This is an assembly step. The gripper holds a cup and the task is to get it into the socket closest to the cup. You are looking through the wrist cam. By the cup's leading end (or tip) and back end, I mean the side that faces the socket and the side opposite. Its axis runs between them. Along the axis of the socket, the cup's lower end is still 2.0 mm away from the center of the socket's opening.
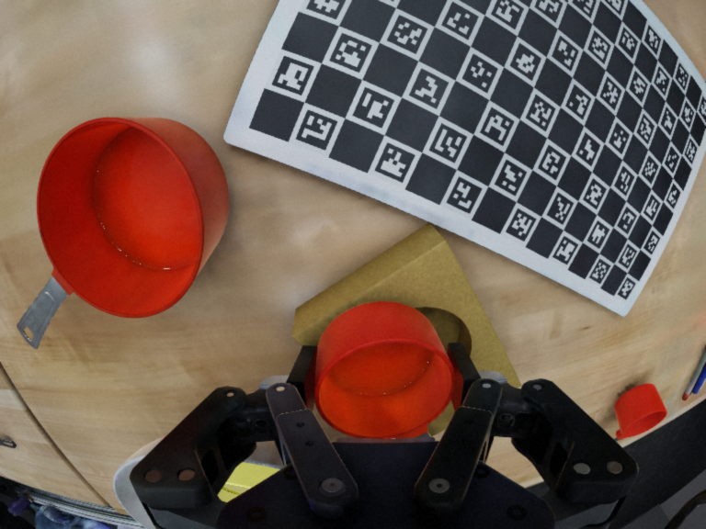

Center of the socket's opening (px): (416, 358)
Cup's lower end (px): (377, 350)
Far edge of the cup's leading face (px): (390, 390)
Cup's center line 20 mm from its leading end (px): (383, 376)
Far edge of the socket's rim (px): (425, 396)
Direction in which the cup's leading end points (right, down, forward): [-0.07, -0.40, 0.91]
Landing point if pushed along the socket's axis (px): (377, 348)
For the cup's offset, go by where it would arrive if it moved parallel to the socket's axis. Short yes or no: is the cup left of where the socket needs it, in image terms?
Yes
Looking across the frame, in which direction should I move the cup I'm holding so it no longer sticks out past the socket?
To the right.
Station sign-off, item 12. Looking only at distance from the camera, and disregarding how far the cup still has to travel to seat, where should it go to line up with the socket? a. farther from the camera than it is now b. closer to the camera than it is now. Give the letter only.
a
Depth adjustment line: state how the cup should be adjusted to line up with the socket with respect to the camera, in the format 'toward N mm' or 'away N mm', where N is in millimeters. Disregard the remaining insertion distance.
away 13.8 mm
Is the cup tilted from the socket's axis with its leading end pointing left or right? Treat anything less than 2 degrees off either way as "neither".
neither
